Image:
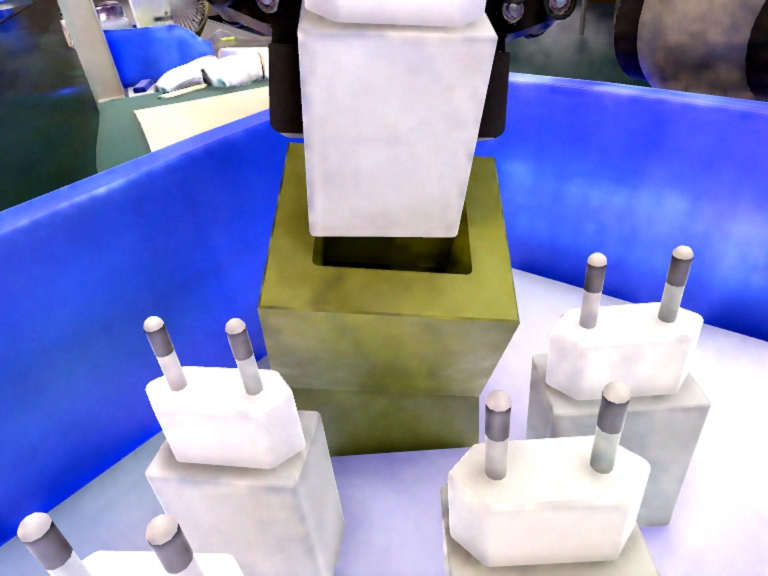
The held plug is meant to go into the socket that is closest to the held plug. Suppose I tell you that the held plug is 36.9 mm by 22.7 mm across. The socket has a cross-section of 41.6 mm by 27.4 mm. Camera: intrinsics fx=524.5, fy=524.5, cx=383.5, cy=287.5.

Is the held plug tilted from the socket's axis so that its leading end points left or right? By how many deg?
Right, 2 degrees
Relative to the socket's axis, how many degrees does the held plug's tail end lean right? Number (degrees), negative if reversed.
-2
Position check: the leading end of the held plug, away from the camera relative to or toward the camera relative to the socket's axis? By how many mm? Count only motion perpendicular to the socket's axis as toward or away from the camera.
Away, 0.6 mm
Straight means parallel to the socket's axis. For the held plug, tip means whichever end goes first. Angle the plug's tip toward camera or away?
away
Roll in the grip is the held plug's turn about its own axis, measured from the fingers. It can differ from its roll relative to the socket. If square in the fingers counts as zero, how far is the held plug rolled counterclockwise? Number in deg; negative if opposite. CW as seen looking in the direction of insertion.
0
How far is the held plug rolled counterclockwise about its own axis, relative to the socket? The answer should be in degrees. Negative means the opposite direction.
+4
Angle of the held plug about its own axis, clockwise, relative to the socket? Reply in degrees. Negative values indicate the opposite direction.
-4
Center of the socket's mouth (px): (393, 229)
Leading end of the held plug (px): (382, 210)
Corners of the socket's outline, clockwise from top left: (320, 188), (465, 198), (472, 275), (311, 265)
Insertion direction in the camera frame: [-0.08, 0.57, 0.82]
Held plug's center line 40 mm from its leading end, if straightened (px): (396, 71)
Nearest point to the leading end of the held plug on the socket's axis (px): (395, 213)
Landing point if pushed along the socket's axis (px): (380, 226)
